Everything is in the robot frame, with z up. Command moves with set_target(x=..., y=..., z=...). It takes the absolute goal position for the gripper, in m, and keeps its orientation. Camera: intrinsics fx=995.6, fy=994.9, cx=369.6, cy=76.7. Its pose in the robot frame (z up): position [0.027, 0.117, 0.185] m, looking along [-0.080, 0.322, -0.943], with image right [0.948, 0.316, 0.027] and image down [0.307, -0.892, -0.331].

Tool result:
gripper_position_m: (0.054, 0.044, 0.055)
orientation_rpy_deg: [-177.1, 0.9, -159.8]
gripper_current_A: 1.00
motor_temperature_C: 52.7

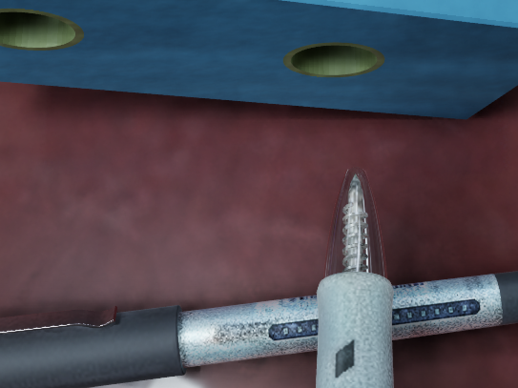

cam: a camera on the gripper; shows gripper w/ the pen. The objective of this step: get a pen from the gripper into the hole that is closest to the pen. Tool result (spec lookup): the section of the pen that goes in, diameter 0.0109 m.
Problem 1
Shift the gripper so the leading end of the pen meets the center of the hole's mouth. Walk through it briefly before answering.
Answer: Now at (0.054, 0.044, 0.055)
Move by (-0.009, 0.017, -0.006)
x: 0.054 - 0.009 = 0.045
y: 0.044 + 0.017 = 0.061
z: 0.055 - 0.006 = 0.049
=> set_target(x=0.045, y=0.061, z=0.049)
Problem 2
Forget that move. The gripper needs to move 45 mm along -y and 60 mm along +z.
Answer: set_target(x=0.054, y=-0.001, z=0.115)
